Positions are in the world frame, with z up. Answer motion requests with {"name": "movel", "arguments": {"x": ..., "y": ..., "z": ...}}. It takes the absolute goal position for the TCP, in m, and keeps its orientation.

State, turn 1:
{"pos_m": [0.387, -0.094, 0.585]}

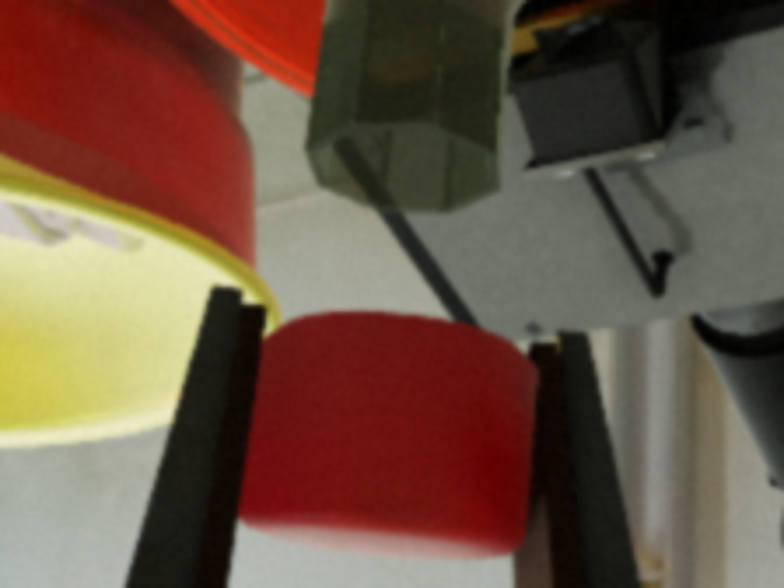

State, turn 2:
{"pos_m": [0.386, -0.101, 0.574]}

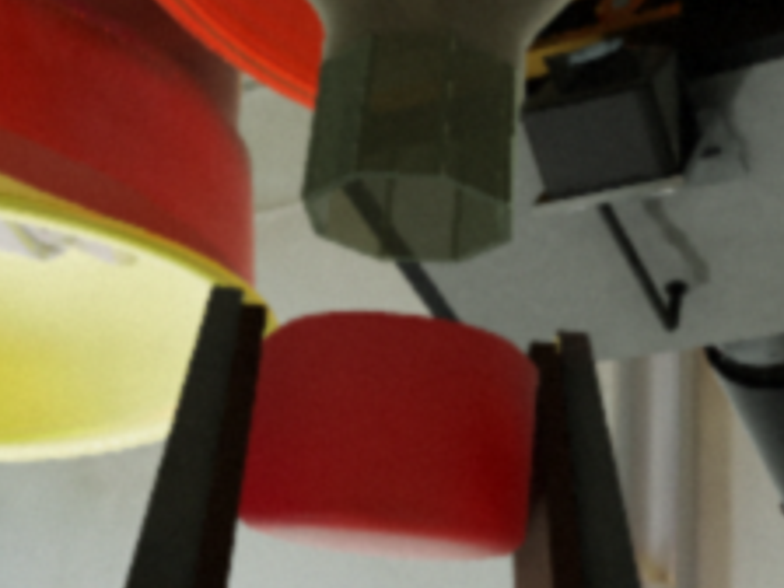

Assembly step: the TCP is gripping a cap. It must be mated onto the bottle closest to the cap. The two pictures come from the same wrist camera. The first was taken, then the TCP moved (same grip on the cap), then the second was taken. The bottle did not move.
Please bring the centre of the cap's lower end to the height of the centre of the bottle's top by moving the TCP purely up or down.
{"name": "movel", "arguments": {"x": 0.386, "y": -0.101, "z": 0.558}}

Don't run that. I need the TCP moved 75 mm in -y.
{"name": "movel", "arguments": {"x": 0.386, "y": -0.176, "z": 0.574}}

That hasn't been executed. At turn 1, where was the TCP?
[0.387, -0.094, 0.585]
